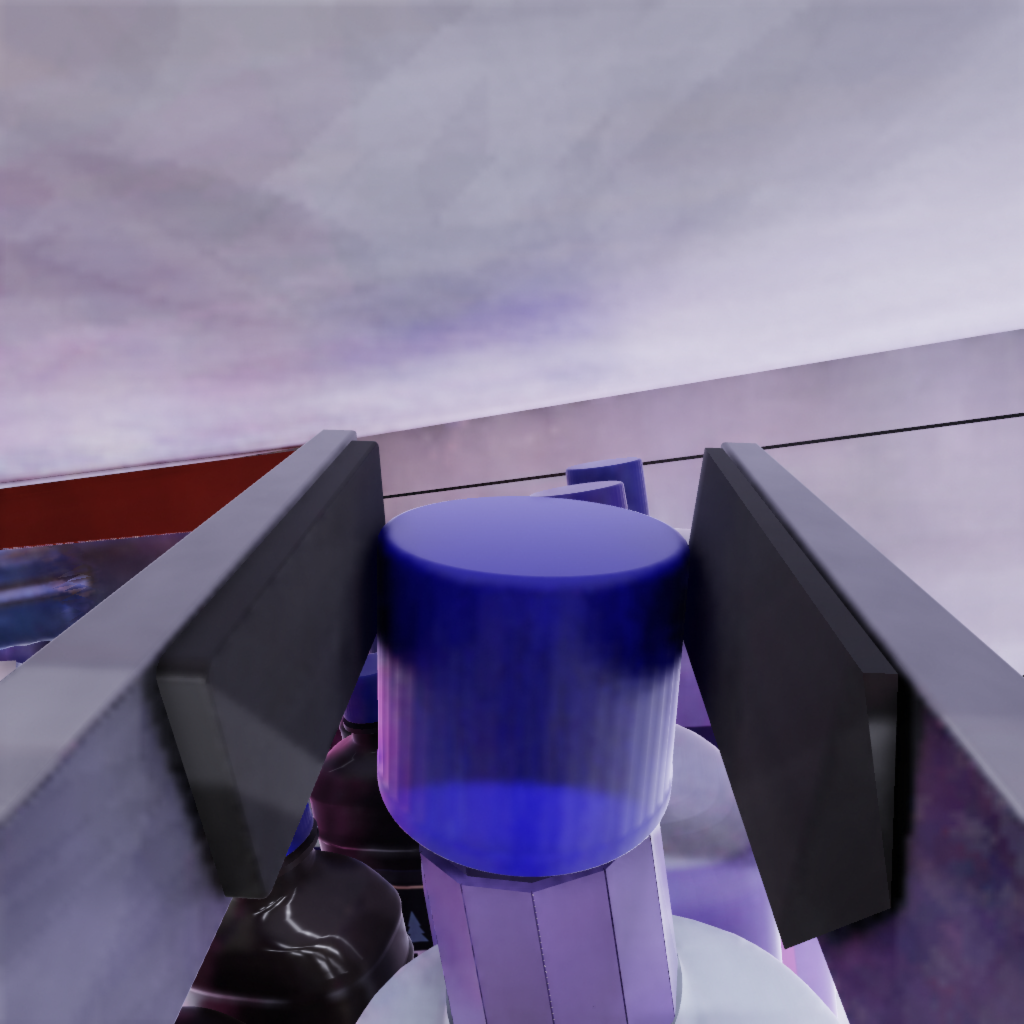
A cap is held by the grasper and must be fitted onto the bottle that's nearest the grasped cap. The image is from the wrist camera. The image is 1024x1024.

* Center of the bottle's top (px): [532, 798]
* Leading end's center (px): [523, 758]
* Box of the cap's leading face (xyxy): [377, 684, 670, 877]
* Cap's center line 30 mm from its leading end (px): [531, 549]
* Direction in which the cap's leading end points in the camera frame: [-0.03, 0.97, 0.24]
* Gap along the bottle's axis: 6.2 mm
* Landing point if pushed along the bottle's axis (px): [530, 799]
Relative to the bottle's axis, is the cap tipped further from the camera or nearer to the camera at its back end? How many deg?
Nearer, 6°
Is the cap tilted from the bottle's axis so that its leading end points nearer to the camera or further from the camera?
Further
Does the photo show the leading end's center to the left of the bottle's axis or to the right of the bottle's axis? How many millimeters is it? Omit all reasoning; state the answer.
Left, 0.3 mm
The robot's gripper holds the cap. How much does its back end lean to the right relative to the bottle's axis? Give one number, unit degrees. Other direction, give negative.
+10
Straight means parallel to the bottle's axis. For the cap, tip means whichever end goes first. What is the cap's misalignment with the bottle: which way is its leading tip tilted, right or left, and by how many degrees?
Left, 10 degrees
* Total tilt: 12°
